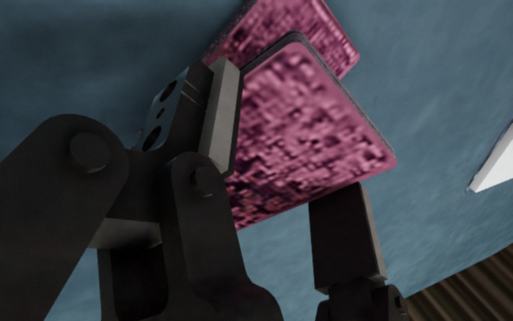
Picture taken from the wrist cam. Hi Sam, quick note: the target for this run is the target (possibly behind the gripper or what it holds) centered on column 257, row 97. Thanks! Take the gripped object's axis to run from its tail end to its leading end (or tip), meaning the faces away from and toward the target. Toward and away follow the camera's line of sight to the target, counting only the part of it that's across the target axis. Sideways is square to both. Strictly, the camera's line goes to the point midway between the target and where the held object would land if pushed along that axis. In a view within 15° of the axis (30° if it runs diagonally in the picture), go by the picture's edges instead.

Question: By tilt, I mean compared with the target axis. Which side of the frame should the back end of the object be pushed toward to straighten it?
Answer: Right

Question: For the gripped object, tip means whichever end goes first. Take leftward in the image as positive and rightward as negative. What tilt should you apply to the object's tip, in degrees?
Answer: 27°

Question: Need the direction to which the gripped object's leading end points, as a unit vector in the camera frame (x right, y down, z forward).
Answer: [0.04, -0.75, 0.65]

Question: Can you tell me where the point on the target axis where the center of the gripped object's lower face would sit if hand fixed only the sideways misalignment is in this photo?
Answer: [290, 135]

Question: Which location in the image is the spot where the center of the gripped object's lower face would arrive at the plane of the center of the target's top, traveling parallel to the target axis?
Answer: [216, 117]
